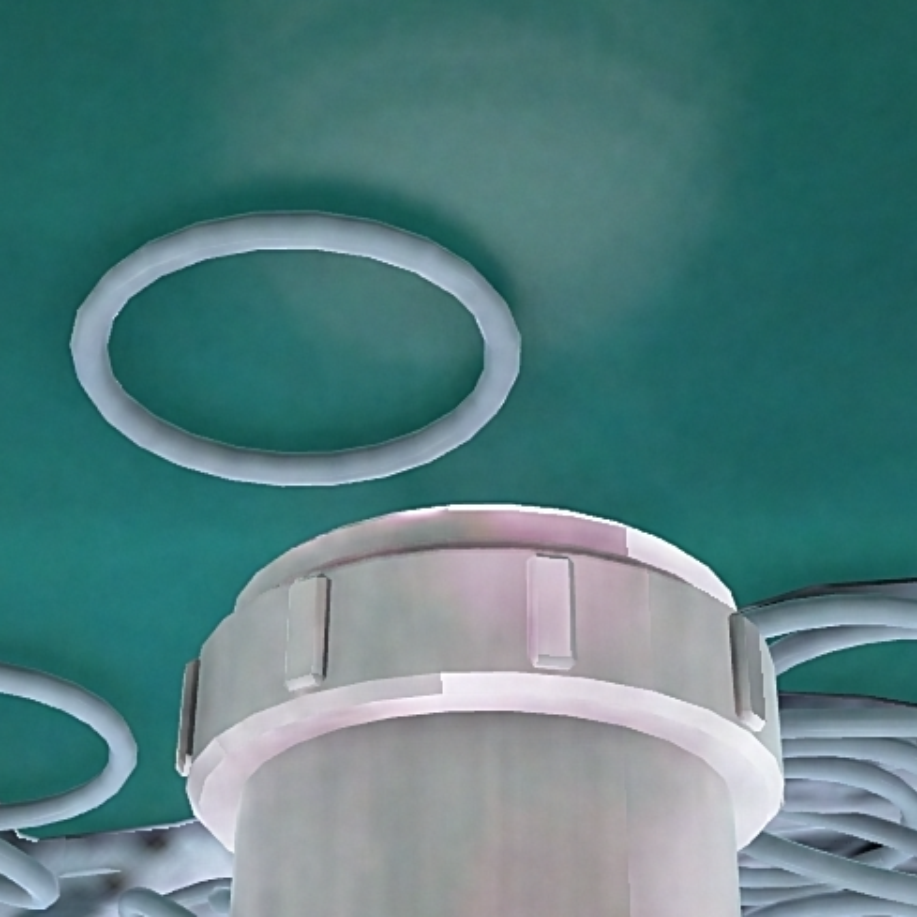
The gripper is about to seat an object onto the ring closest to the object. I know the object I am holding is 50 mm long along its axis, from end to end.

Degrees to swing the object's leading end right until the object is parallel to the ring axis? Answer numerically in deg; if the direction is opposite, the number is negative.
-2
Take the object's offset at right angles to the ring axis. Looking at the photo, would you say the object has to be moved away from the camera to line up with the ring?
No
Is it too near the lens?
No
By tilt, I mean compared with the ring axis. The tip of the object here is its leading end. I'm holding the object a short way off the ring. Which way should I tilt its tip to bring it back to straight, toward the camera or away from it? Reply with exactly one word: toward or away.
away
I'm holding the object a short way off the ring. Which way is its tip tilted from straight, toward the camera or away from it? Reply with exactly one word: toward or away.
toward
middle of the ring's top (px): (296, 370)
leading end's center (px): (485, 620)
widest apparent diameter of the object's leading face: 505 px
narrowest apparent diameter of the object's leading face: 226 px
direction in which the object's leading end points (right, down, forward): [0.00, -0.80, 0.60]
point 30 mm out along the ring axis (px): (278, 914)
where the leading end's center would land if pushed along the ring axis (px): (479, 429)
